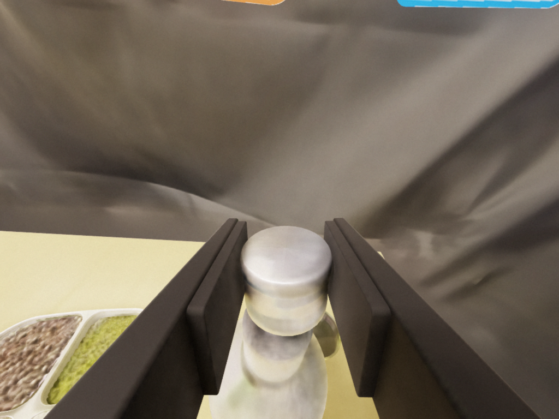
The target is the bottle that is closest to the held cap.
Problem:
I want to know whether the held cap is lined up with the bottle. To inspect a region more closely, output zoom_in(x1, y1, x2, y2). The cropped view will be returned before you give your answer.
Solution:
zoom_in(180, 180, 400, 400)
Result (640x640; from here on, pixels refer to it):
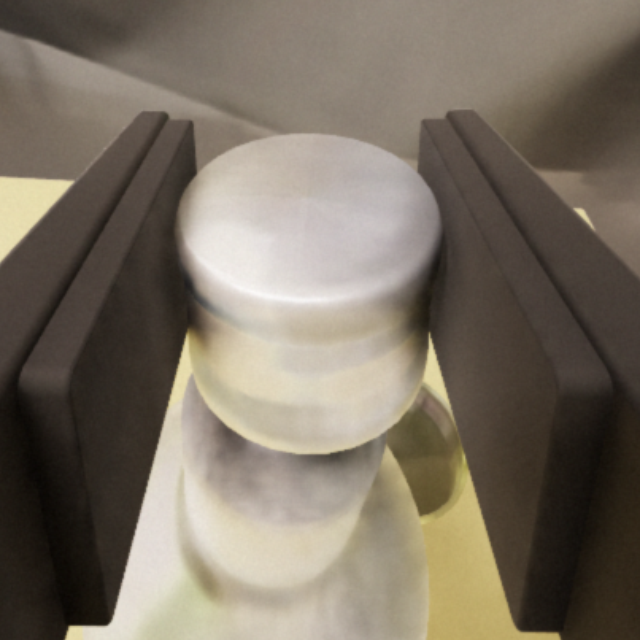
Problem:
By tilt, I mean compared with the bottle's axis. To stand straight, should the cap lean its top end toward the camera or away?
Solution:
toward
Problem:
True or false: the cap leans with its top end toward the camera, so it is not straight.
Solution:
False
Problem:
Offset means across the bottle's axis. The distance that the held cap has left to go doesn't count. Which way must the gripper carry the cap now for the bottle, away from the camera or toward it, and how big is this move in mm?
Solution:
Toward the camera, 3.0 mm.
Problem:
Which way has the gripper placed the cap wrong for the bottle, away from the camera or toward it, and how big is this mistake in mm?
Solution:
Away from the camera, 3.0 mm.
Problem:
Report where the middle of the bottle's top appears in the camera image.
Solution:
x=285, y=406
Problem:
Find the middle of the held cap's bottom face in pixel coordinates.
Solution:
x=307, y=342
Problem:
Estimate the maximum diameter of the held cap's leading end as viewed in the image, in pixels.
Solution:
234 px
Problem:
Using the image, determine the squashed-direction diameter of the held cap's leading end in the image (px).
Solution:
199 px
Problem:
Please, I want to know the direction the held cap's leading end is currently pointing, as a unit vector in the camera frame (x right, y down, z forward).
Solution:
[0.01, 0.90, 0.44]
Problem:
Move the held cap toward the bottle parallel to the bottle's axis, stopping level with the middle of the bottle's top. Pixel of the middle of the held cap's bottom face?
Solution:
x=299, y=386
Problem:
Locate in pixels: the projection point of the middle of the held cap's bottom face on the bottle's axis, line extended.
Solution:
x=292, y=363
